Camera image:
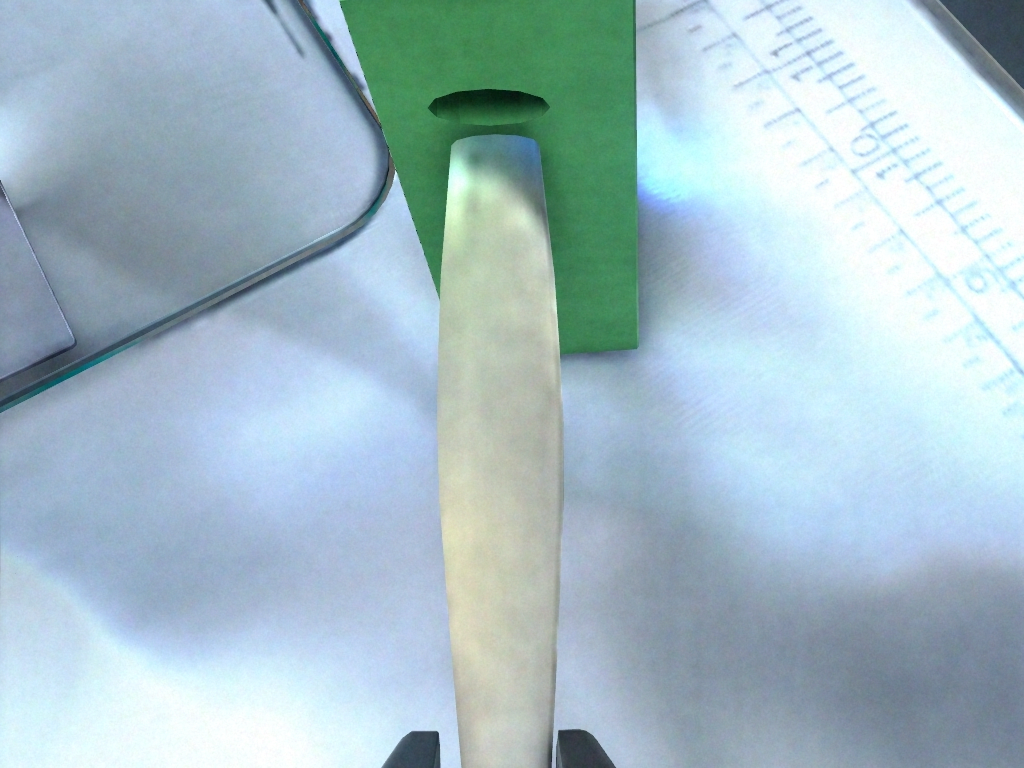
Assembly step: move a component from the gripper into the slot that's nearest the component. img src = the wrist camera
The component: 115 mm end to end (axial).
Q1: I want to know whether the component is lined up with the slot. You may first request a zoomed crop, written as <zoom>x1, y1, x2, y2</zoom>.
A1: <zoom>170, 0, 710, 540</zoom>
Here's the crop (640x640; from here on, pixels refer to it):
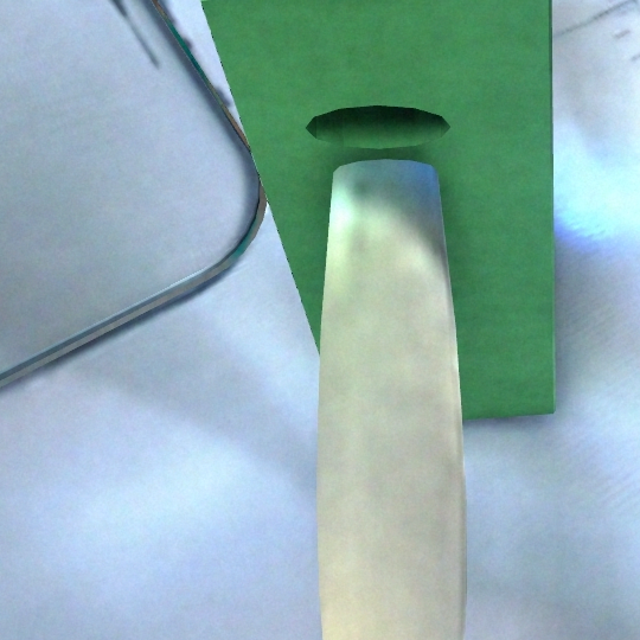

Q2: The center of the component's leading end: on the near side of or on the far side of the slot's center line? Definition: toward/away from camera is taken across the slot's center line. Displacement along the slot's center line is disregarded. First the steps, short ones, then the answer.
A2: Leading end at x=385, y=171, slot at x=378, y=127
Gap along the axis ≈ 2.7 mm
Pushed straight in, it lands at x=384, y=148
Its miss has a component of 21.1 px to the far side
Scale that way ≈ 6.43 px/mm
Offset = 21.1 / 6.43 = 3.3 mm
Answer: Far side

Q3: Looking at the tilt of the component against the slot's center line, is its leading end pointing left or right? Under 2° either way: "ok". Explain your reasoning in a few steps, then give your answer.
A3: Leading end at x=385, y=171
30 mm back along its center line: x=390, y=455
If it were straight, that would be at x=392, y=455
The difference has a component of 2.3 px left
At about 11.42 px/mm, that's 2.3 / 11.42 = 0.2 mm
Its back end leans asin(0.2 / 30) = 0° that way
Answer: ok

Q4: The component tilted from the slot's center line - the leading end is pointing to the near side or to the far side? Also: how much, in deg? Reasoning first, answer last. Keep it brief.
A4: Leading end at x=385, y=171
30 mm back along its center line: x=390, y=455
If it were straight, that would be at x=392, y=455
The difference has a component of 0.2 px to the far side
At about 4.68 px/mm, that's 0.2 / 4.68 = 0.0 mm
Its back end leans asin(0.0 / 30) = 0° that way
Answer: 0°

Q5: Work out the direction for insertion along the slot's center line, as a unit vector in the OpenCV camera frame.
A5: [-0.03, -0.91, 0.41]

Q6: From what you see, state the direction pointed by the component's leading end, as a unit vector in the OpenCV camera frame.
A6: [-0.02, -0.91, 0.41]

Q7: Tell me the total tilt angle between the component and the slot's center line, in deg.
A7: 0°
